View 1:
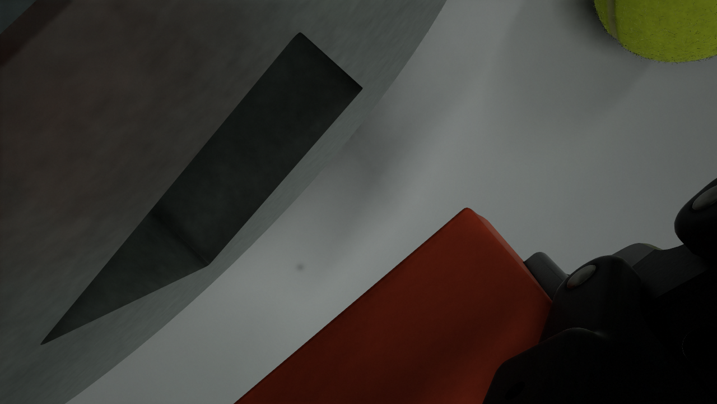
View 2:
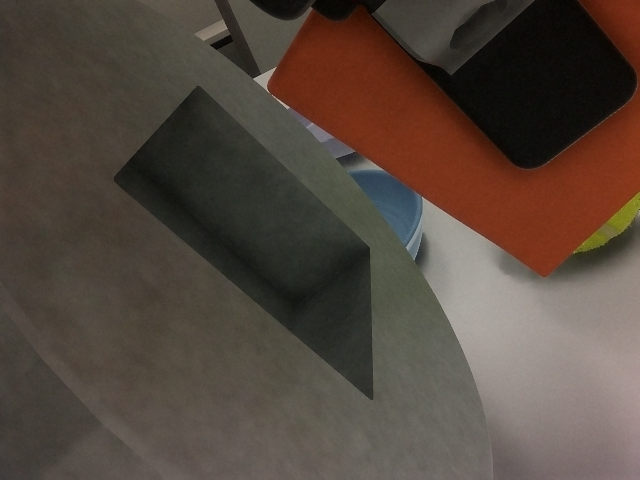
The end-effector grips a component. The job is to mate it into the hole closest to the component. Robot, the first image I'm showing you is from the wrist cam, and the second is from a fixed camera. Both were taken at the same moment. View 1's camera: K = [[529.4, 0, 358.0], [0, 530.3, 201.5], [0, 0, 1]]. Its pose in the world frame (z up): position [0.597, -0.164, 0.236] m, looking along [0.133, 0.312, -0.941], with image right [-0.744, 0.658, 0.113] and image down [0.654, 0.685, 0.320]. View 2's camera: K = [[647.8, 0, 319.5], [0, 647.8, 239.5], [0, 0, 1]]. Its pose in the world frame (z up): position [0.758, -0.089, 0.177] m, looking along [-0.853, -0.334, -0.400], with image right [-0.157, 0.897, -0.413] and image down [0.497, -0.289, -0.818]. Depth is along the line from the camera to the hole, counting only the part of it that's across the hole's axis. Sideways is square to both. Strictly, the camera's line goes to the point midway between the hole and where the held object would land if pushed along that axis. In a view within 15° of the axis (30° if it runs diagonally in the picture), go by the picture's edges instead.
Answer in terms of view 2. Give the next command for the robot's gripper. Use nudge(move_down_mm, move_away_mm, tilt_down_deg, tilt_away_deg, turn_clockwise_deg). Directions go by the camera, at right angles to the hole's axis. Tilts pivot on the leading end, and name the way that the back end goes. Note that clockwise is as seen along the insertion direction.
nudge(-4.3, -1.0, 10, 9, 0)
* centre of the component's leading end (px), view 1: (370, 304)
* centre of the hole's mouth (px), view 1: (238, 187)
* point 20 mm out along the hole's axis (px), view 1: (305, 250)
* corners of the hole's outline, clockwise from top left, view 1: (299, 30), (363, 88), (208, 265), (37, 347)
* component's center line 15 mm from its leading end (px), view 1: (414, 359)
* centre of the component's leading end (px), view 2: (412, 125)
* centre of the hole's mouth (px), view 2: (274, 222)
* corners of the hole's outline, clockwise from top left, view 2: (198, 84), (370, 247), (373, 402), (111, 179)
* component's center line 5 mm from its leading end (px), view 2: (426, 107)
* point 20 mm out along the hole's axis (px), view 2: (335, 166)
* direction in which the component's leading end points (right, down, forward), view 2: [-0.54, 0.68, 0.50]
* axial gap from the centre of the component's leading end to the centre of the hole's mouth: 38.4 mm
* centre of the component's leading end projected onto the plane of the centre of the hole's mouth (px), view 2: (288, 235)
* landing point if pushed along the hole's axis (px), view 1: (245, 186)
